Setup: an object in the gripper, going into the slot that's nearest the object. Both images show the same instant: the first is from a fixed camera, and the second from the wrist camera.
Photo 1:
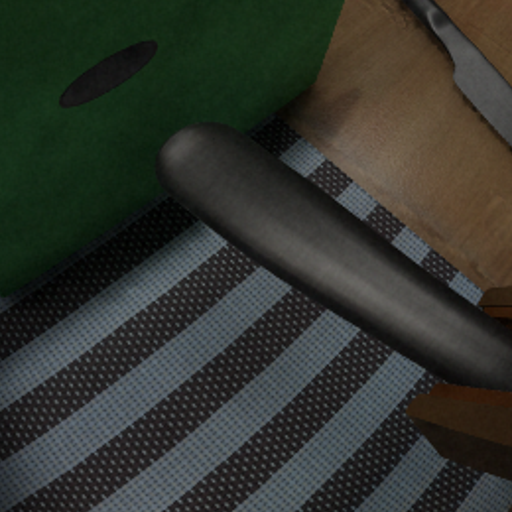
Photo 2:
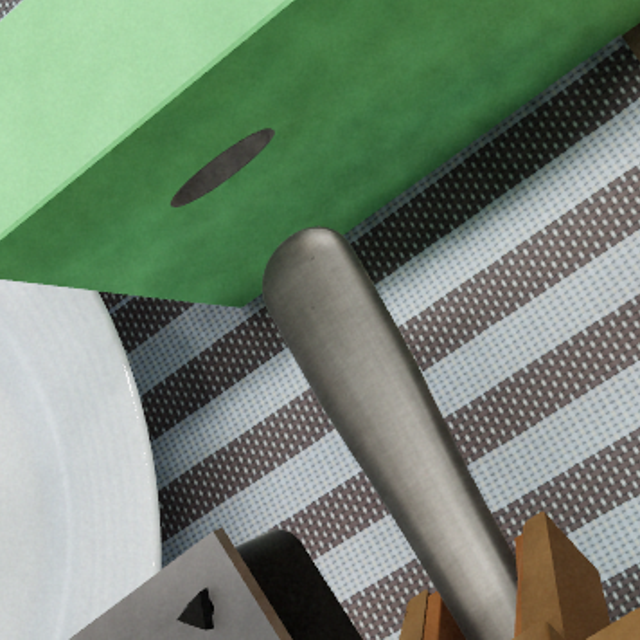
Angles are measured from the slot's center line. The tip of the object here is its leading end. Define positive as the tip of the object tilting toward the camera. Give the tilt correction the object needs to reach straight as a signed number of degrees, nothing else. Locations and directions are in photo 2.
8
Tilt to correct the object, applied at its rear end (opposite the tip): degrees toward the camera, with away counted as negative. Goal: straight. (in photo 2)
-8°
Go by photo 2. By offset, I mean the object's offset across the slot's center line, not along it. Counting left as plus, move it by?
4.5 mm
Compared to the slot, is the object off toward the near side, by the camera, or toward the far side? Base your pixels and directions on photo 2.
Toward the far side, 3.8 mm.
